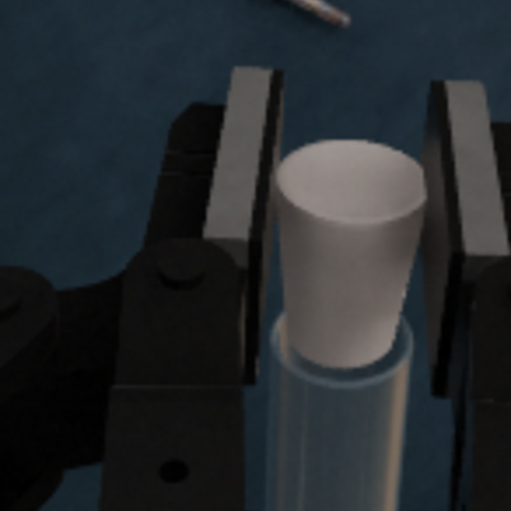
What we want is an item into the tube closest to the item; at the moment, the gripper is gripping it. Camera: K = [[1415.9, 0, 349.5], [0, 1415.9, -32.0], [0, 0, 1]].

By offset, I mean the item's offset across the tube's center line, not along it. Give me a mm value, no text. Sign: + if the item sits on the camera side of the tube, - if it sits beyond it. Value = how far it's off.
6.6
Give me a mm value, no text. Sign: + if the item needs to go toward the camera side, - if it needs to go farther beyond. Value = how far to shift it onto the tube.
-6.6
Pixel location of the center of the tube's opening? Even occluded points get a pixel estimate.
[342, 334]
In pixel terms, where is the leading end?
[339, 335]
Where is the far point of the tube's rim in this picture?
[344, 294]
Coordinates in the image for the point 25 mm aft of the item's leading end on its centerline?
[352, 185]
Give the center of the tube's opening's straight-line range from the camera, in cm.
21.5 cm
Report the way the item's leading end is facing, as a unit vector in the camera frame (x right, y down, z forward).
[-0.07, 0.91, 0.41]
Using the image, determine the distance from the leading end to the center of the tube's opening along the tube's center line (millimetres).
5.2 mm
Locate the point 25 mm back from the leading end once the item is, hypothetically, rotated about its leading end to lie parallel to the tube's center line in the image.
[348, 186]
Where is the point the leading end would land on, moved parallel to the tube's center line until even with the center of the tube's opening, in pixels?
[338, 364]
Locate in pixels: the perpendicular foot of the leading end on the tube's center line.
[343, 306]
